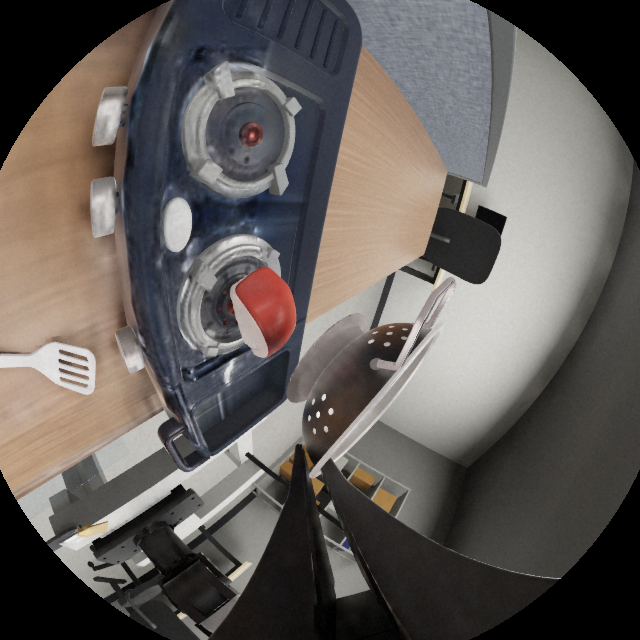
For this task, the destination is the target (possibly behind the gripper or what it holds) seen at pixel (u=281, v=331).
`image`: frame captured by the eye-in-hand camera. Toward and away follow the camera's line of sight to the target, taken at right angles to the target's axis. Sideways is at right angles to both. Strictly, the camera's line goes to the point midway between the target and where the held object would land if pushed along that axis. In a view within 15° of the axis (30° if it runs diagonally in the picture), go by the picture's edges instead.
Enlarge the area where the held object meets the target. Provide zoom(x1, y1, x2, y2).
zoom(180, 240, 400, 460)
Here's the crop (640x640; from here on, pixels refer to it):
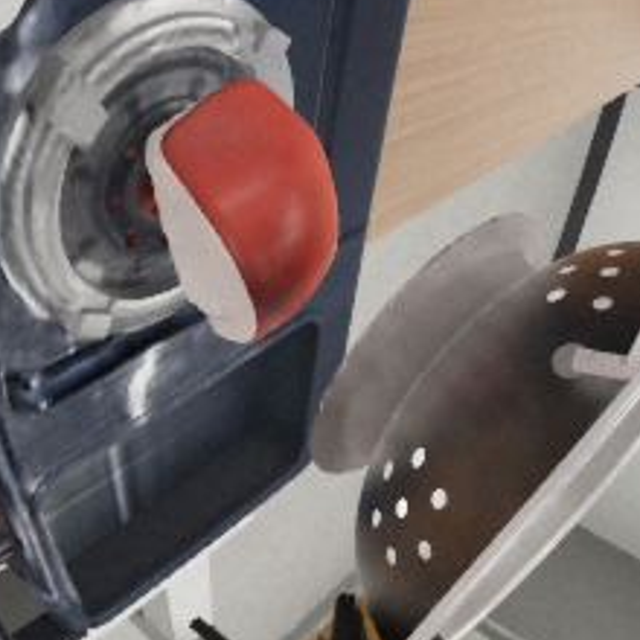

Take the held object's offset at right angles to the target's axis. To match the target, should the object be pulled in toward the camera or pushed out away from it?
Pulled in

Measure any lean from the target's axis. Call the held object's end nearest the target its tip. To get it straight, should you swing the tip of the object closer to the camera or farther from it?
closer

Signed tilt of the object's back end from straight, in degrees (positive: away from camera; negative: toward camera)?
-2°

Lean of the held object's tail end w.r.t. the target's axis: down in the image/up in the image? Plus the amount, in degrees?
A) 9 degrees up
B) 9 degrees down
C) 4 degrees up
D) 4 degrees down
B

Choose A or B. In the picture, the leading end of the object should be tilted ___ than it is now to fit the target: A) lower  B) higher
A

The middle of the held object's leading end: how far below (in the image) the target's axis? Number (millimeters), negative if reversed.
0.1
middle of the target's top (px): (295, 265)
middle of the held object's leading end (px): (433, 349)
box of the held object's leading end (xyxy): [306, 211, 539, 470]
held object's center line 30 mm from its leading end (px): (557, 454)
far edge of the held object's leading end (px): (472, 373)
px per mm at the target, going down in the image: 5.2
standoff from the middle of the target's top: 29.6 mm
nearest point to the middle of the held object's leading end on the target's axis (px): (421, 341)
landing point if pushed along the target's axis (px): (313, 276)
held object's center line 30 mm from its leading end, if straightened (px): (574, 431)
